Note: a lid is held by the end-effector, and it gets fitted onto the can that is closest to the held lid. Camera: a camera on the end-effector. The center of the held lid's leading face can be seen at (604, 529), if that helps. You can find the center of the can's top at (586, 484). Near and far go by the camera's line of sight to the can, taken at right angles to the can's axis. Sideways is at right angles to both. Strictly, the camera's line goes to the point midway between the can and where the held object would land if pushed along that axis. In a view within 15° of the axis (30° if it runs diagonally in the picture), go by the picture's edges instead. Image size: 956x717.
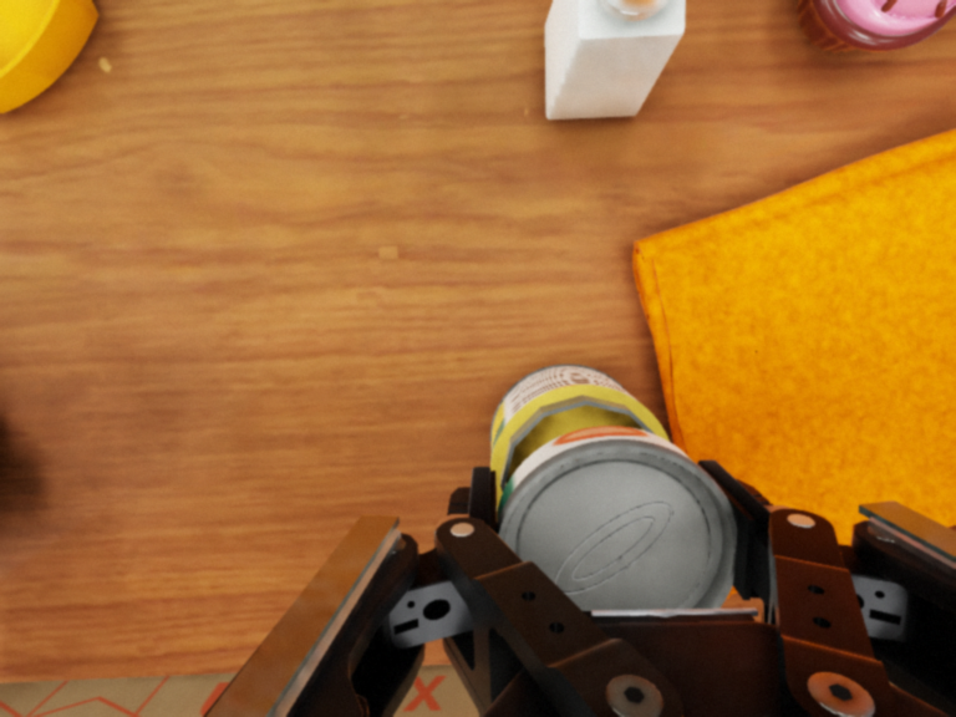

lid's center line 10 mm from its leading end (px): (612, 549)
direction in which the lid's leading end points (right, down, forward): [0.03, -0.22, 0.97]
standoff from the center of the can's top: 21.2 mm
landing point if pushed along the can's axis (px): (591, 499)
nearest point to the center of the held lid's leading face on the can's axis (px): (599, 513)
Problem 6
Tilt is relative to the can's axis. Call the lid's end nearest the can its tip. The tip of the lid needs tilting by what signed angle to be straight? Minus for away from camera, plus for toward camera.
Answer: -4.4°
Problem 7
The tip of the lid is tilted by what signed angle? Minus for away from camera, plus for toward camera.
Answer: +4.4°
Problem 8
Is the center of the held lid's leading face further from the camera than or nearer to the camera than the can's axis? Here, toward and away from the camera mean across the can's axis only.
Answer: further
